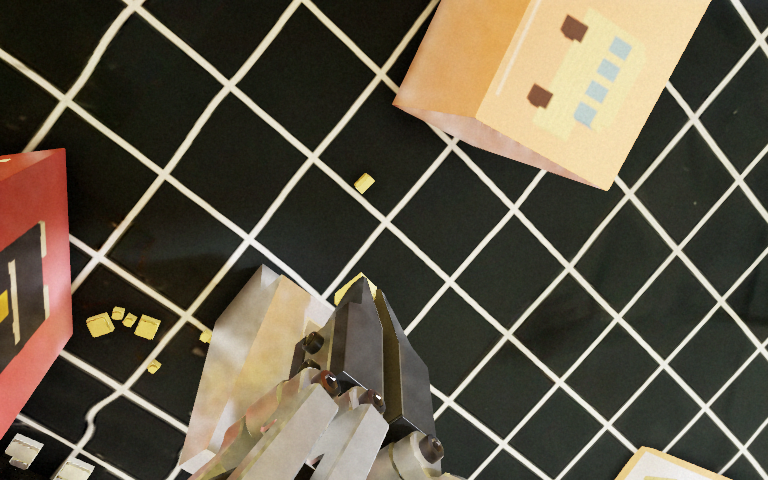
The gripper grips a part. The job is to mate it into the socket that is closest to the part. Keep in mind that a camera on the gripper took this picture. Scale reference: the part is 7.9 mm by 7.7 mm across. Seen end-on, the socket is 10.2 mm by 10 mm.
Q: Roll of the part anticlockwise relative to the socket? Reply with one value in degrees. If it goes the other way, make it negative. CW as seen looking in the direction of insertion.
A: -1
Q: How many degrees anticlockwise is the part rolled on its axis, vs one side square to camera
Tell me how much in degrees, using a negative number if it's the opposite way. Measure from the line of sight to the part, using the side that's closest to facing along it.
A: 25
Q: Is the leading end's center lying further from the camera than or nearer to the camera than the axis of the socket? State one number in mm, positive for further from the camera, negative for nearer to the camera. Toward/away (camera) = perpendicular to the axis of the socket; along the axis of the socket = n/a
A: -0.6
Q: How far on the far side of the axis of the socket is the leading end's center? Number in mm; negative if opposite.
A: -0.6
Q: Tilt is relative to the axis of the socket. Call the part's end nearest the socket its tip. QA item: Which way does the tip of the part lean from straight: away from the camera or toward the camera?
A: The tip leans 18° toward the camera.
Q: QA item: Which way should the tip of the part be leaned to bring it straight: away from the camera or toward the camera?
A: The tip should be leaned 18° away from the camera.
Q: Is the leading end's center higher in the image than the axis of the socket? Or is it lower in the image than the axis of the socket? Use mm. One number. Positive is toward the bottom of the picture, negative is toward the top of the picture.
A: -3.4
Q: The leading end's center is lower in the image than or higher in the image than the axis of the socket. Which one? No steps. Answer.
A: Higher
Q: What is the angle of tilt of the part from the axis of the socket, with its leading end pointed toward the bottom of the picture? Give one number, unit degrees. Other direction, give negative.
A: 3
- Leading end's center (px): (342, 306)
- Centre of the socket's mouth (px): (316, 338)
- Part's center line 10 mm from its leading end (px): (365, 288)
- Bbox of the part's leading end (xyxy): [334, 293, 351, 320]
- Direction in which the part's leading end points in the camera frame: [-0.75, 0.61, 0.24]
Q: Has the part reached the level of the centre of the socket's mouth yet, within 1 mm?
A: No
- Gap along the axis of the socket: 18.2 mm
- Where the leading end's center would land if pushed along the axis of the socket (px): (309, 330)
